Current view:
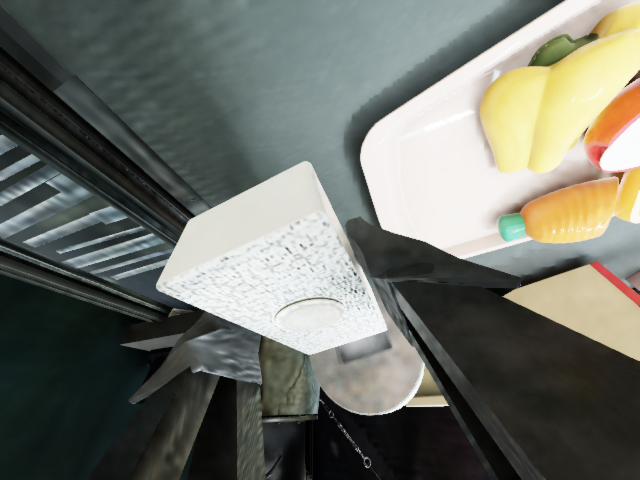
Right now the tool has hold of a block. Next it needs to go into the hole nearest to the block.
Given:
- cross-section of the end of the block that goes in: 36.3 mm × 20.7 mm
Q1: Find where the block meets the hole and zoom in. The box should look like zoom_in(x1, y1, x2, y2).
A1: zoom_in(230, 170, 500, 440)
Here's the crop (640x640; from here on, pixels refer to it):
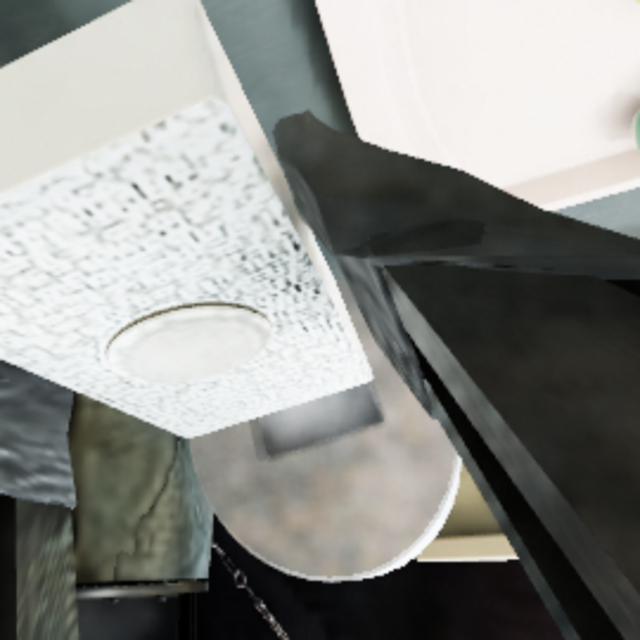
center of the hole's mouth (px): (306, 399)
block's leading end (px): (263, 354)
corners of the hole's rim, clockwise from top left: (239, 380), (351, 339), (385, 421), (257, 462)
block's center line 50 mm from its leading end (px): (132, 221)
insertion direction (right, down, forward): [0.40, 0.61, 0.69]
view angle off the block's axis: 24 degrees
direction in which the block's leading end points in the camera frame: [0.39, 0.61, 0.69]
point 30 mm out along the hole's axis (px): (277, 370)
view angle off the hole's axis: 19 degrees
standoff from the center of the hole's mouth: 65 mm
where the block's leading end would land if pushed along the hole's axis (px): (334, 425)
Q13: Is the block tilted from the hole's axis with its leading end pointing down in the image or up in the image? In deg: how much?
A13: 0 degrees
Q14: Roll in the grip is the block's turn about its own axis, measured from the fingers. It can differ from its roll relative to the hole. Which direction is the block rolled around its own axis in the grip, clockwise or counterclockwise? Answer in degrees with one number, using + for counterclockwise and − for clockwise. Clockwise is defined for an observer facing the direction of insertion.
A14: -2
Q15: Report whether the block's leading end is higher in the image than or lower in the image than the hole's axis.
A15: lower
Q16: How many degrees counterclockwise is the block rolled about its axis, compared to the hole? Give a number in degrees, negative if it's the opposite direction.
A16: -1
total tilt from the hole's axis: 1 degree
